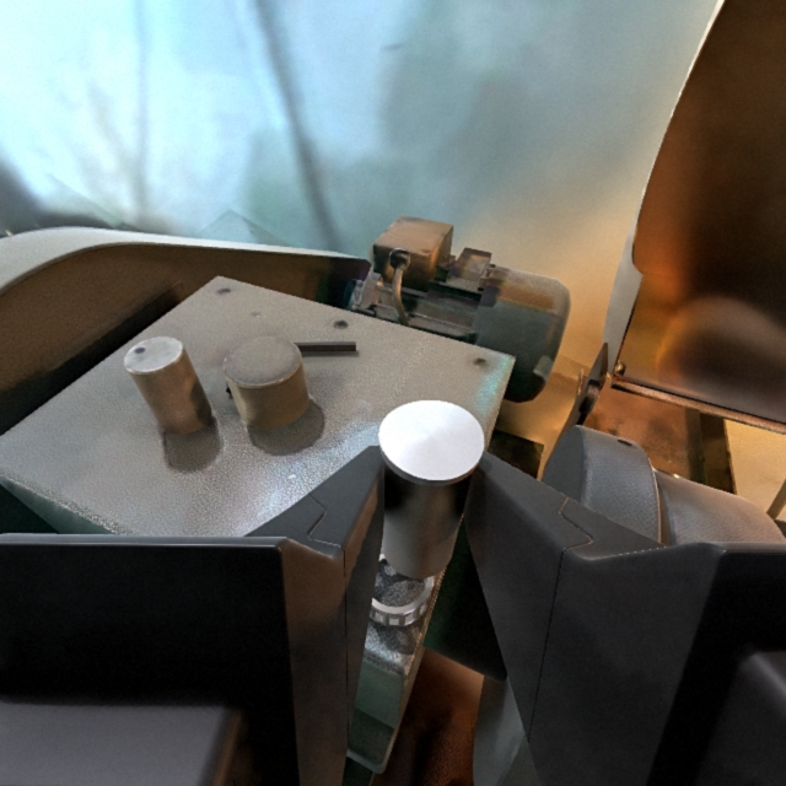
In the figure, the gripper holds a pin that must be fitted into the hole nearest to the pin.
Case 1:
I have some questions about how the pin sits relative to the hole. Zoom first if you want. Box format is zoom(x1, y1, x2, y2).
zoom(260, 350, 580, 670)
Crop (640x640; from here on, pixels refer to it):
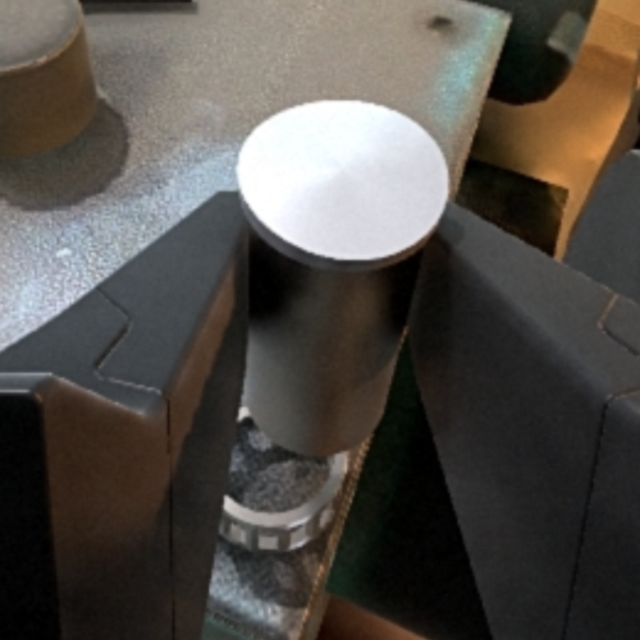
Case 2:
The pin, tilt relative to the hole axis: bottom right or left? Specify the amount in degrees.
0 deg
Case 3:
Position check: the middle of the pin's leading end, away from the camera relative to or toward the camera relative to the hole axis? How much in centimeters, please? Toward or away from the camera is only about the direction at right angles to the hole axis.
toward, 0.01 cm
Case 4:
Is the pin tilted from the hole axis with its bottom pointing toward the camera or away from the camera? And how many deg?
toward, 3 deg
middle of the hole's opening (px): (270, 445)
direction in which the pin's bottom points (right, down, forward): [-0.02, 0.73, 0.68]
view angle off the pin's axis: 28 deg
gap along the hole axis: 2.31 cm
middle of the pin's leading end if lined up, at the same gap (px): (274, 382)
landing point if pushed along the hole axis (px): (306, 450)
